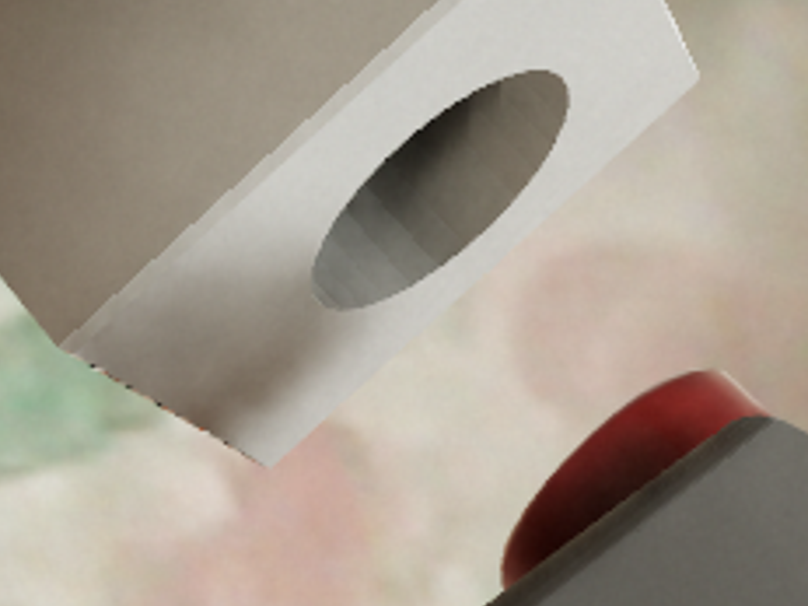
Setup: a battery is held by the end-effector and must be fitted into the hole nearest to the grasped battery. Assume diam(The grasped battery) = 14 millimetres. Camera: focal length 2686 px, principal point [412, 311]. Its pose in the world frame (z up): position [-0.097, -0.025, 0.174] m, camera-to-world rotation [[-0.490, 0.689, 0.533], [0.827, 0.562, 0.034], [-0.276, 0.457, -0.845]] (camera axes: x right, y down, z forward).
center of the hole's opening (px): [442, 193]
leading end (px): [588, 456]
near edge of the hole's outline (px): [400, 144]
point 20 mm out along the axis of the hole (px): [724, 504]
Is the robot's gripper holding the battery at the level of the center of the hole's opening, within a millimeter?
no
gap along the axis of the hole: 0.014 m
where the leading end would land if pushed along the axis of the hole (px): [394, 237]
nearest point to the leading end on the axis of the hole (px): [639, 410]
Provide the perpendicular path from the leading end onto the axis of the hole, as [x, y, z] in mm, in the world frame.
[-2.7, 0.7, -1.4]
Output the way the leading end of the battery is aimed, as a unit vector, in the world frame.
[0.06, -0.90, -0.43]
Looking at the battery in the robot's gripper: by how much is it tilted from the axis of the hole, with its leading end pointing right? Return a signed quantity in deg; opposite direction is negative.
-3
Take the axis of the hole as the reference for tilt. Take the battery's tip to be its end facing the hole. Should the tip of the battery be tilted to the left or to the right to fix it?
The tip should be tilted to the right.
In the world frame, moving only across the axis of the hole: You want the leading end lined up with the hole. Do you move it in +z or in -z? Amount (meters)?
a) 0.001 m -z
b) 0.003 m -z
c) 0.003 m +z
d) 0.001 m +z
a
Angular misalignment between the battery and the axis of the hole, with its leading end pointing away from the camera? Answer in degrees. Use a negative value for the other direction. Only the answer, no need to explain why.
+1
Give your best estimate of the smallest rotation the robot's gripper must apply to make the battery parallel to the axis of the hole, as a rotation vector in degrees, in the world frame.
[1, 1, -3]
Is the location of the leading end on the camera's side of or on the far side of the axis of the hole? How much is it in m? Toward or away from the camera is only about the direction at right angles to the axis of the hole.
0.000 m
